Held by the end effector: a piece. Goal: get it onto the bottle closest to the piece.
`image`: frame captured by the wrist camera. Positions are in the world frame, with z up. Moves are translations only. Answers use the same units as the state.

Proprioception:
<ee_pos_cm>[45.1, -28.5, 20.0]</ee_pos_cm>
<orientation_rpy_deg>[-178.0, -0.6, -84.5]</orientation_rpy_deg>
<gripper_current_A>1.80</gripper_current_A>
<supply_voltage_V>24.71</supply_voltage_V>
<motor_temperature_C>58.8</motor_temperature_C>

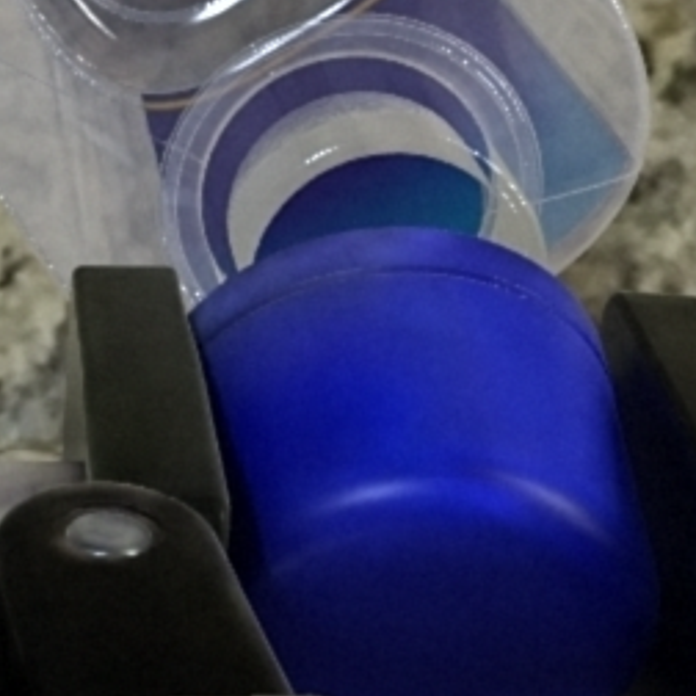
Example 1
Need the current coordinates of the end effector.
[45.1, -28.5, 20.0]
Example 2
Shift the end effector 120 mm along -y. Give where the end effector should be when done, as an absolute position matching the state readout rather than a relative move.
[45.1, -40.5, 20.0]
